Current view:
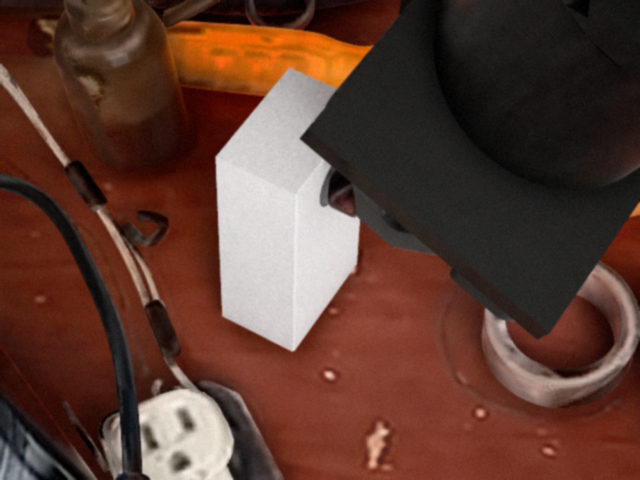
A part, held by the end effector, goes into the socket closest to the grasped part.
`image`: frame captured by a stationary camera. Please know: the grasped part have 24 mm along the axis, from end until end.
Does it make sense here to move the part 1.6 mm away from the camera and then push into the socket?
No. Swing the part's rear end 4° away from the camera, pivoting on its leading end. Then make that move, and slide it straight in.

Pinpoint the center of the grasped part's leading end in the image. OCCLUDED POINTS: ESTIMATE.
x=340, y=179

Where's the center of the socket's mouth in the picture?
x=336, y=176

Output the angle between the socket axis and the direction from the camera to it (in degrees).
73°

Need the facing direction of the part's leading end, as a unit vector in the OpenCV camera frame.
[-0.83, -0.42, 0.36]

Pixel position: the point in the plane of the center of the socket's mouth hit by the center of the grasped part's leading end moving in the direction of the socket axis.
x=334, y=177
